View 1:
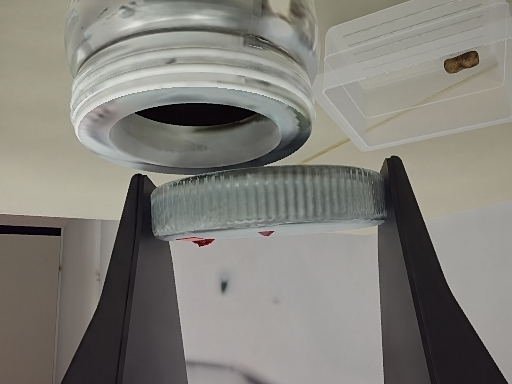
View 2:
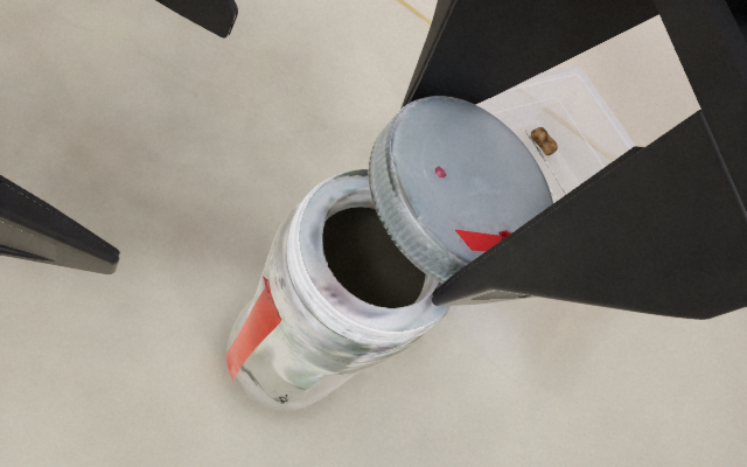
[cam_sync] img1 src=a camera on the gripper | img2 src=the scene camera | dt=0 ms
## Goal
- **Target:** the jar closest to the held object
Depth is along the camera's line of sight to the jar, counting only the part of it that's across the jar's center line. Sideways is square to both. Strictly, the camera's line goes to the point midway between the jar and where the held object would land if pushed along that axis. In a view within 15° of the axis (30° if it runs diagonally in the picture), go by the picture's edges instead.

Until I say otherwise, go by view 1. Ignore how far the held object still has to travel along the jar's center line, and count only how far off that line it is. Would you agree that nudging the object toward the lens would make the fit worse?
No

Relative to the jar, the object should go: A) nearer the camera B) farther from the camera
A

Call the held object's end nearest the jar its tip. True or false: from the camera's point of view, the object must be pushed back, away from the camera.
False

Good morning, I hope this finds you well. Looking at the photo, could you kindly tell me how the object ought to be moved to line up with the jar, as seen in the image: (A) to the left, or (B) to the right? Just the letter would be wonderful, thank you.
A

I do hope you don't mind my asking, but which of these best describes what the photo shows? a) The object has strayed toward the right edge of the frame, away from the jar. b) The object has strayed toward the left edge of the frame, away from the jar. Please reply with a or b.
a

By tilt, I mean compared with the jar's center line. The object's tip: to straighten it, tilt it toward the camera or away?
Away, by 7°.

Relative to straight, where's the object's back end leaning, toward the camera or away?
It's leaning away from the camera.
